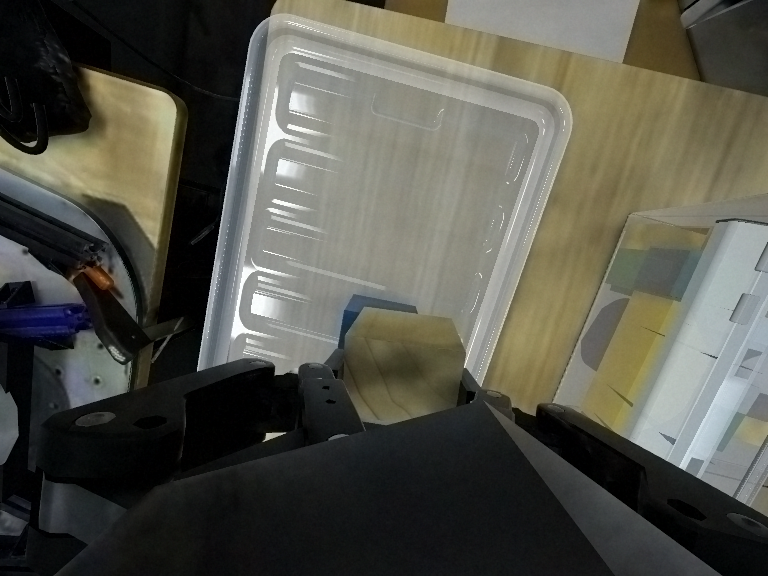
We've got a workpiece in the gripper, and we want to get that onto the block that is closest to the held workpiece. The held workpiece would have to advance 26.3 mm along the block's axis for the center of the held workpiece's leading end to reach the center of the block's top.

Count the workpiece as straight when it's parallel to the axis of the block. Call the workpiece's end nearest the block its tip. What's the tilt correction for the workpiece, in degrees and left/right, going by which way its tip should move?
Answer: 4.0° left
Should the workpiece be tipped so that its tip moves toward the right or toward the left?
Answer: Its tip should move toward the left.
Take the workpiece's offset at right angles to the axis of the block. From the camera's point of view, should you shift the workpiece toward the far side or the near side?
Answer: The far side
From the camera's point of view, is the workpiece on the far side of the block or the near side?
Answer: The near side
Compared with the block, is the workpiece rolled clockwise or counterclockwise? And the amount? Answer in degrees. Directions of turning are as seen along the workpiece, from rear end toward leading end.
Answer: counterclockwise, 4.4°
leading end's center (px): x=402, y=354
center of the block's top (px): x=375, y=353
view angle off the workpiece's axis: 22.4°
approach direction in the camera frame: [0.03, -0.19, 0.98]
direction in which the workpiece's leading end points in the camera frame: [0.10, -0.18, 0.98]
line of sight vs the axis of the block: 22.9°
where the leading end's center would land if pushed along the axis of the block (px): x=401, y=339
